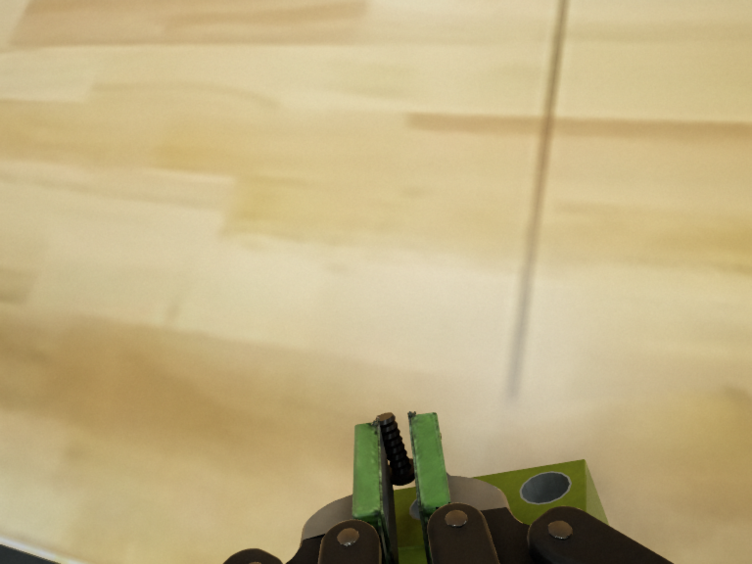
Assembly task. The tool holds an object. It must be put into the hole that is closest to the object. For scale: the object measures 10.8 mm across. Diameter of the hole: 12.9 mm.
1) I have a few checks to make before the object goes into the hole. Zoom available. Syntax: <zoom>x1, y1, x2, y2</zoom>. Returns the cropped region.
<zoom>310, 364, 510, 564</zoom>
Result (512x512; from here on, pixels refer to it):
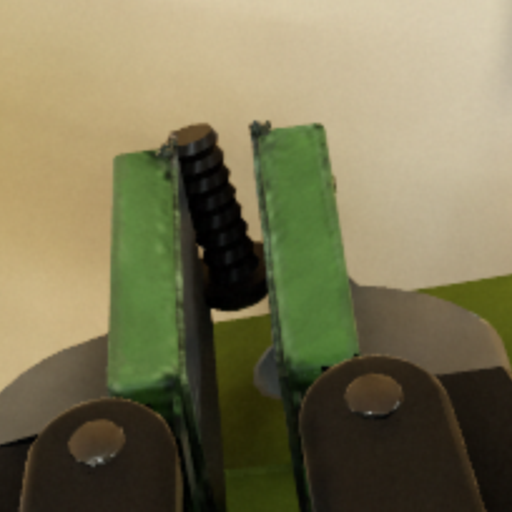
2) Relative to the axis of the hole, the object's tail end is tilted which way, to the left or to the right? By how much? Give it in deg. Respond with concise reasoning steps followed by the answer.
Leading end at (243, 296)
10 mm back along its center line: (215, 214)
If it were straight, that would be at (209, 216)
The difference has a component of 7.1 px to the right
At about 9.32 px/mm, that's 7.1 / 9.32 = 0.8 mm
Its tail end leans asin(0.8 / 10) = 5° that way, so its leading end points to the left
Final answer: 5 degrees right
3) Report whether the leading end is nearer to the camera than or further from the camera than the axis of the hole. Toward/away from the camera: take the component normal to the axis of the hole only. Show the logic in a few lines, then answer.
Leading end at (243, 296), hole at (310, 358)
Gap along the axis ≈ 11.5 mm
Pushed straight in, it lands at (281, 386)
Its miss has a component of 13.7 px nearer to the camera
Scale that way ≈ 4.99 px/mm
Offset = 13.7 / 4.99 = 2.7 mm
Final answer: Nearer
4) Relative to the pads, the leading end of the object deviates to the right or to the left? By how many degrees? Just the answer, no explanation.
9 degrees right
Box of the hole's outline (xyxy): [258, 322, 363, 396]
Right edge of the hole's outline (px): (362, 334)
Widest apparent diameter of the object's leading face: 87 px
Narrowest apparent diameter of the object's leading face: 41 px
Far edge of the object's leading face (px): (235, 277)
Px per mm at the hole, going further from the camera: 4.9
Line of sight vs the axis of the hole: 59 degrees
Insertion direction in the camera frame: [0.38, 0.91, 0.16]
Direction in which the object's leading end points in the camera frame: [0.31, 0.94, 0.14]
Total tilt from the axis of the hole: 4 degrees
